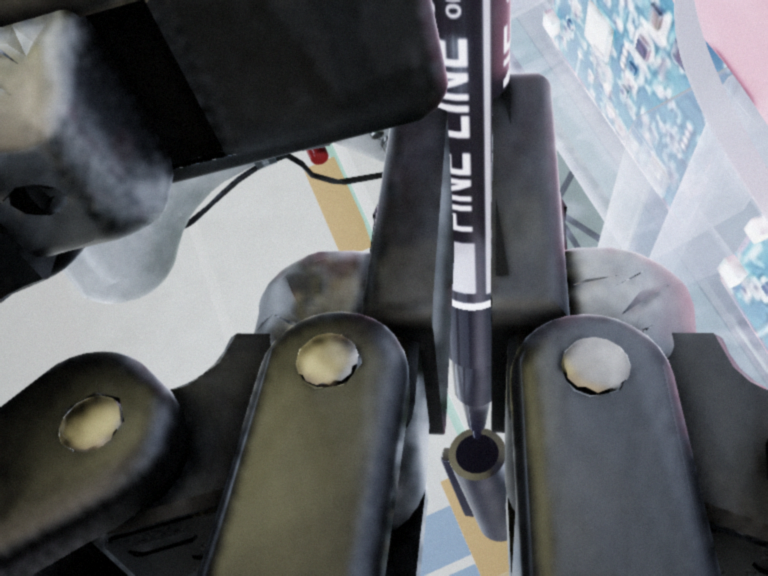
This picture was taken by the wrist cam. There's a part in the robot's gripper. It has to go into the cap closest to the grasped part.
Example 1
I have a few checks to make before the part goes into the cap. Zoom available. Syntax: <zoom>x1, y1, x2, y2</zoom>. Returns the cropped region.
<zoom>410, 340, 570, 500</zoom>
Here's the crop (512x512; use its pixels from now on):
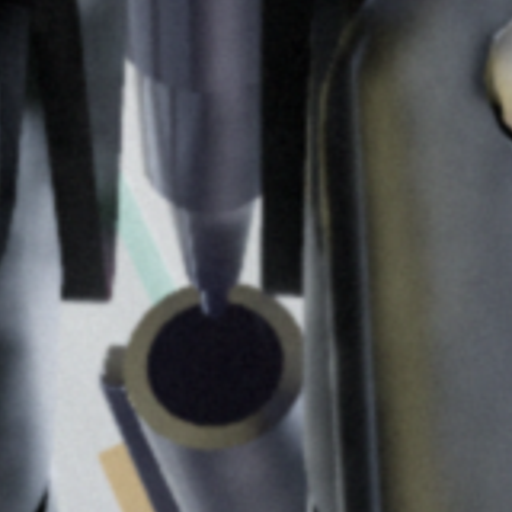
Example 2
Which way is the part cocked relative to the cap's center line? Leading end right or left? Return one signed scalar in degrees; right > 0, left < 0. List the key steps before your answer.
Leading end at (214, 314)
20 mm back along its center line: (208, 99)
If it were straight, that would be at (153, 130)
The difference has a component of 62.2 px right
At about 19.13 px/mm, that's 62.2 / 19.13 = 3.3 mm
Its back end leans asin(3.3 / 20) = 9° that way, so its leading end points left
Answer: -9
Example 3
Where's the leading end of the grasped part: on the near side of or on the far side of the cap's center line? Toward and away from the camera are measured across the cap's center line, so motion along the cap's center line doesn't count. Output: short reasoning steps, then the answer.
Leading end at (214, 314), cap at (214, 363)
Gap along the axis ≈ 2.8 mm
Pushed straight in, it lands at (222, 337)
Its miss has a component of 22.0 px to the far side
Scale that way ≈ 15.26 px/mm
Offset = 22.0 / 15.26 = 1.4 mm
Answer: far side
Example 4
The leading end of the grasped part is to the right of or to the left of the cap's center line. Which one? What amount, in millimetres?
0.9 mm right
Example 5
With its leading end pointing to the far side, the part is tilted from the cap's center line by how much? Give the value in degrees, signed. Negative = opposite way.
-3
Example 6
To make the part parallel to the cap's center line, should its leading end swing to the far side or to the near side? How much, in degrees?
3 deg to the far side
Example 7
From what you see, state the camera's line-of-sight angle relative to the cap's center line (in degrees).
28
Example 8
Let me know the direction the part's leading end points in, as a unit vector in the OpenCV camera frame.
[0.11, 0.71, 0.70]
